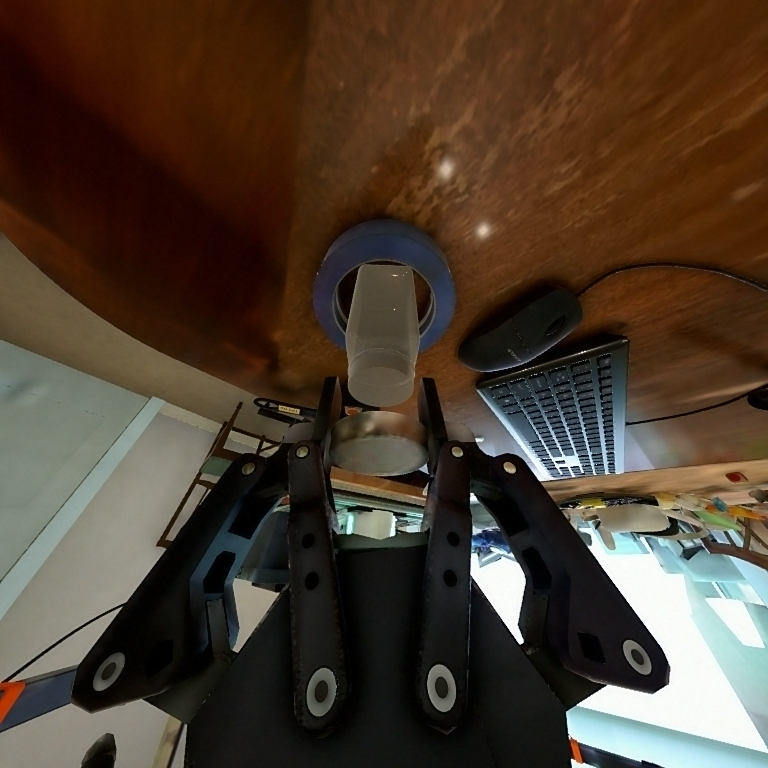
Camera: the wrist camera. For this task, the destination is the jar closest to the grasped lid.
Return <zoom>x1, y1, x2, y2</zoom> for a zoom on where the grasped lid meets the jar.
<zoom>270, 340, 430, 500</zoom>
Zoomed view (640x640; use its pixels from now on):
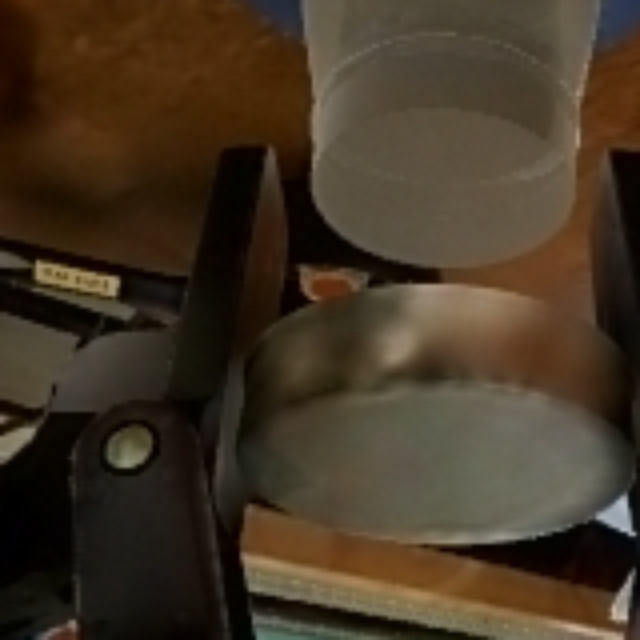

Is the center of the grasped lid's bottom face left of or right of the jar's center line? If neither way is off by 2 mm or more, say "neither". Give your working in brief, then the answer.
Leading end at [438, 389], jar at [442, 198]
Gap along the axis ≈ 28.4 mm
Pushed straight on, it lands at [446, 197]
Its miss has a component of 3.6 px right
Scale that way ≈ 7.26 px/mm
Offset = 3.6 / 7.26 = 0.5 mm
So: neither

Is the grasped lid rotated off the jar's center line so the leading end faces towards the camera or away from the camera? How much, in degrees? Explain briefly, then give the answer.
Leading end at [438, 389]
10 mm back along its center line: [435, 472]
If it were straight, that would be at [435, 473]
The difference has a component of 1.6 px towards the camera
At about 3.24 px/mm, that's 1.6 / 3.24 = 0.5 mm
Its back end leans asin(0.5 / 10) = 3° that way, so its leading end points away from the camera
So: Away, 3°
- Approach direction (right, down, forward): [0.02, -0.78, 0.62]
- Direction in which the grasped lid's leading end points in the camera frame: [0.02, -0.75, 0.66]
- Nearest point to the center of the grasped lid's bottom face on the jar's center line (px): [434, 391]
